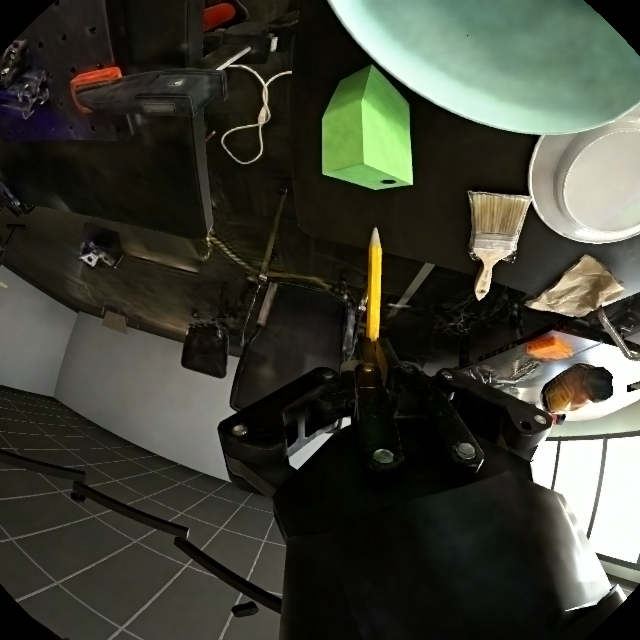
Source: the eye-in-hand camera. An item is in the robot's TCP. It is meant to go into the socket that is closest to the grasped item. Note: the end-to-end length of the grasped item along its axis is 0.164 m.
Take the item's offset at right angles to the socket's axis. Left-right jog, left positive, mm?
-8.0 mm
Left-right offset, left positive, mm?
8.0 mm
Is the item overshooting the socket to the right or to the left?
left
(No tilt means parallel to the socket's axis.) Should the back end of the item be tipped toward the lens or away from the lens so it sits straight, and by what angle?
Away from the lens, 5.3°
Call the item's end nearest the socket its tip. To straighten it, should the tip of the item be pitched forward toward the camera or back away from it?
The tip should be pitched forward toward the camera.
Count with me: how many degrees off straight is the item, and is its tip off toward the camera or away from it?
5.3 degrees, away from the camera.
